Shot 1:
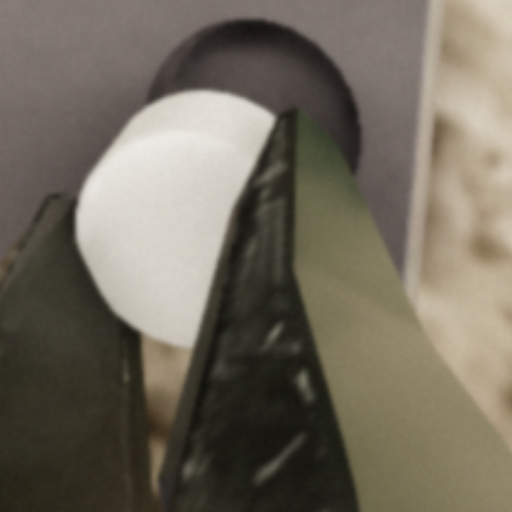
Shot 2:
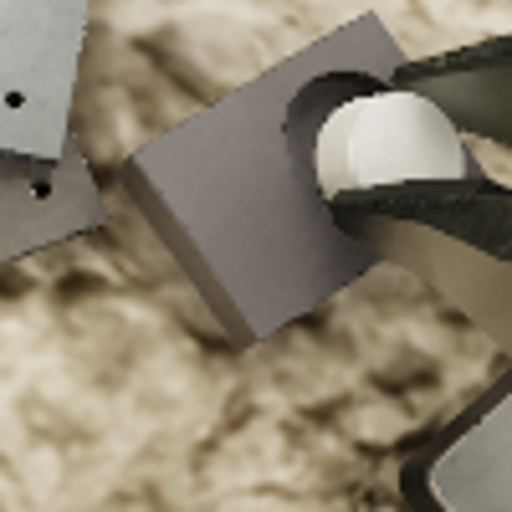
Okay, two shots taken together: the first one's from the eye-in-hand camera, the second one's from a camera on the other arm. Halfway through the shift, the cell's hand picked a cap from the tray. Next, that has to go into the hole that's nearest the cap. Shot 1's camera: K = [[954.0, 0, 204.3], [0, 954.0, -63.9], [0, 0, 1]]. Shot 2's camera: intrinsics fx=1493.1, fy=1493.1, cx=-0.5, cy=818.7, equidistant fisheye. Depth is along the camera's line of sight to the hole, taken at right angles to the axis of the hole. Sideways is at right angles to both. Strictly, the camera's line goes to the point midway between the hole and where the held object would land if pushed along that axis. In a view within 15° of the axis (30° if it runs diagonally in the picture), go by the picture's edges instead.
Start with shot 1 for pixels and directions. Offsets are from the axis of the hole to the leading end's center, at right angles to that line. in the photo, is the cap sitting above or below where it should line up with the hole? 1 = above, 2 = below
2

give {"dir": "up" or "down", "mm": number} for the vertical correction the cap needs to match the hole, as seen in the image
{"dir": "up", "mm": 4}

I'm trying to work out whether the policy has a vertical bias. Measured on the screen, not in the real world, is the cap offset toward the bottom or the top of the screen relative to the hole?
Bottom

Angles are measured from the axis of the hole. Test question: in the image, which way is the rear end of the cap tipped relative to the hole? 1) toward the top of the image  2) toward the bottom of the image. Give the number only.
2

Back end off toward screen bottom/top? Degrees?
Toward screen bottom, 15°

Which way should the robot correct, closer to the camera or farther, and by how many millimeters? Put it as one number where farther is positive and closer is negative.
-7 mm

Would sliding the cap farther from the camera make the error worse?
Yes
